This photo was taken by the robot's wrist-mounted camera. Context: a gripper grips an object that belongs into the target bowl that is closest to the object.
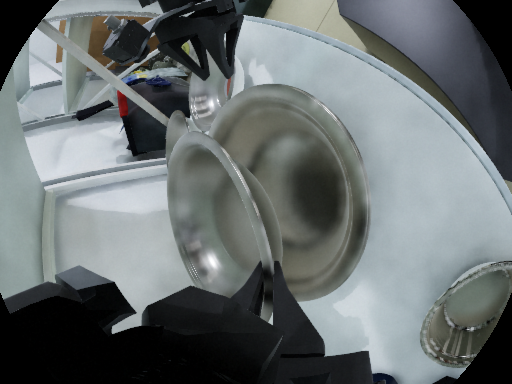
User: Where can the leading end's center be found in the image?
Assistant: [240, 225]

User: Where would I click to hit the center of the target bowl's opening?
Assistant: [253, 202]

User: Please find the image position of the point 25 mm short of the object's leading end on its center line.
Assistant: [223, 231]

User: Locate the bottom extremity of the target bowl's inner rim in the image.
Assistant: [283, 294]

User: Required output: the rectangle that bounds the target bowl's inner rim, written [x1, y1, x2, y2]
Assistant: [205, 95, 356, 294]

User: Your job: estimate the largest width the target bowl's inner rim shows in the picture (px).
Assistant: 204

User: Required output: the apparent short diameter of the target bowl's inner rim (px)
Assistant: 144

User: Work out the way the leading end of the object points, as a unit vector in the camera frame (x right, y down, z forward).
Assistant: [0.75, -0.17, 0.64]

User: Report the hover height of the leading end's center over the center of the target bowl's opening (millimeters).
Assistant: 6.4

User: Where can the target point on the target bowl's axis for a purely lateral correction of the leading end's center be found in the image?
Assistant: [248, 203]

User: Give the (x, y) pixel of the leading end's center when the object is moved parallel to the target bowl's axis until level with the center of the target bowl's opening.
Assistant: [245, 224]

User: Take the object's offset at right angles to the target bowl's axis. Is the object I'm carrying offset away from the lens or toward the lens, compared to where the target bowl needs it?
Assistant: It's offset away from the lens.

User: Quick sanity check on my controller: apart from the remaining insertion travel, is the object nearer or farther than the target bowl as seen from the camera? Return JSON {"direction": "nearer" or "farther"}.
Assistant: {"direction": "farther"}

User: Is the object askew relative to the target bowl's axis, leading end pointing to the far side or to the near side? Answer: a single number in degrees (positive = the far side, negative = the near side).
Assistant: 0.6

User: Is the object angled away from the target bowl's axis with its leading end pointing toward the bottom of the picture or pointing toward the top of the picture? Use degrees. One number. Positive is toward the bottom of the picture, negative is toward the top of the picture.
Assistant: 0.4

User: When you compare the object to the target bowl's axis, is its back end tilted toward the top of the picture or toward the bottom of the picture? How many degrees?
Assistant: 0.4 deg up
